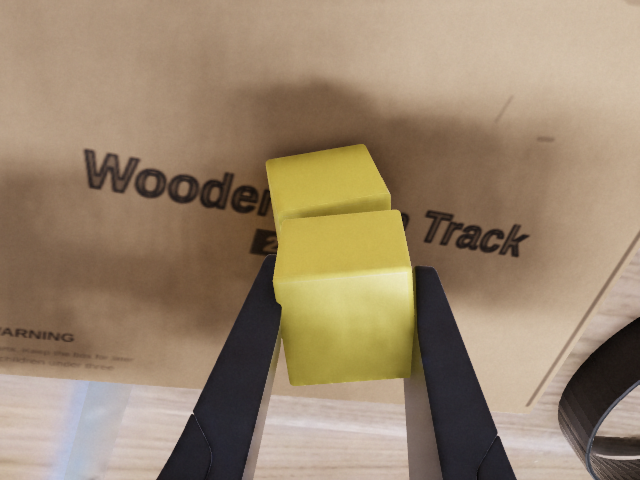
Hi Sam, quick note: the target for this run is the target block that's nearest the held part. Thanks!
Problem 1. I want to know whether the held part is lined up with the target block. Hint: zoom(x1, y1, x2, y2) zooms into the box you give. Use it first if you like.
zoom(230, 170, 470, 410)
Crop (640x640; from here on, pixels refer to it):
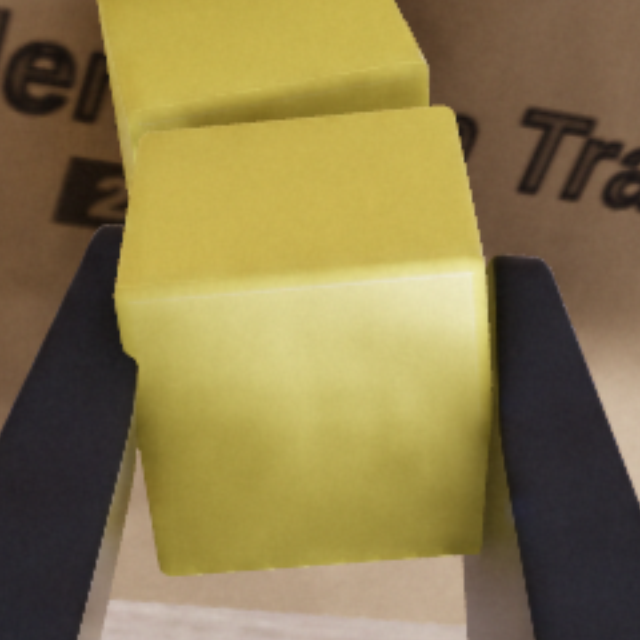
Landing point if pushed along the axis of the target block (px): (293, 208)
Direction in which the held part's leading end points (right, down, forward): [0.02, -0.46, 0.89]
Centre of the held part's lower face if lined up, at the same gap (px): (307, 257)
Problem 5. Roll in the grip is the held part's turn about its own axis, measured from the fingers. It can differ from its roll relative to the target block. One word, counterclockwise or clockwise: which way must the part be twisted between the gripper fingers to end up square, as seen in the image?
clockwise
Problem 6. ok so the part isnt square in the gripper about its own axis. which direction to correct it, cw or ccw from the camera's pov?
cw
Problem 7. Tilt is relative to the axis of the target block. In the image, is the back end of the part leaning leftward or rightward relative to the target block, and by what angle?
Leftward, 9°
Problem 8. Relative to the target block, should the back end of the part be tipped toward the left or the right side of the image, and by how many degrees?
Toward the right side, 9 degrees
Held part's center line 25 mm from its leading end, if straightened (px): (381, 459)
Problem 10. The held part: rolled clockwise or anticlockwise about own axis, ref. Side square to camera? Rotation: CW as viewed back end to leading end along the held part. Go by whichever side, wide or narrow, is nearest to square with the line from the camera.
Anticlockwise
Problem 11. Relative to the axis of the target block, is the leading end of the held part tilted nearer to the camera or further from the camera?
Further
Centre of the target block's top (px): (292, 213)
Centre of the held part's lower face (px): (308, 252)
